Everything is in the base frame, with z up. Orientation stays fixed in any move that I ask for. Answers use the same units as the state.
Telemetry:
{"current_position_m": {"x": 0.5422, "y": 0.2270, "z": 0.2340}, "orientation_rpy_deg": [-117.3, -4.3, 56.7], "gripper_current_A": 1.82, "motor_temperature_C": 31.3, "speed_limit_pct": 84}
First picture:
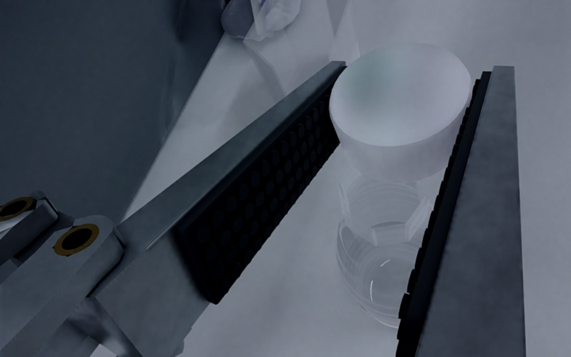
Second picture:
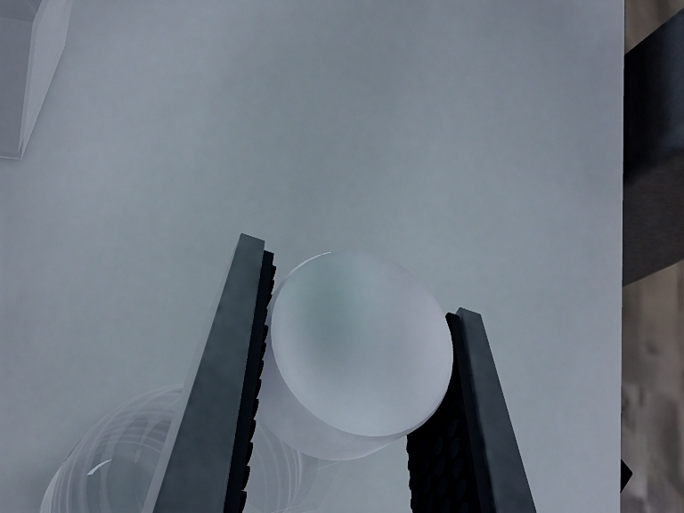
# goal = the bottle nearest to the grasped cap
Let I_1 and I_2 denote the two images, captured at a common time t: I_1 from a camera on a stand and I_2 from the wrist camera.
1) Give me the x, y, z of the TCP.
{"x": 0.5422, "y": 0.2270, "z": 0.2340}
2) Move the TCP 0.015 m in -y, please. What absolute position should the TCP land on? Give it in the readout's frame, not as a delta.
{"x": 0.5422, "y": 0.2120, "z": 0.2340}
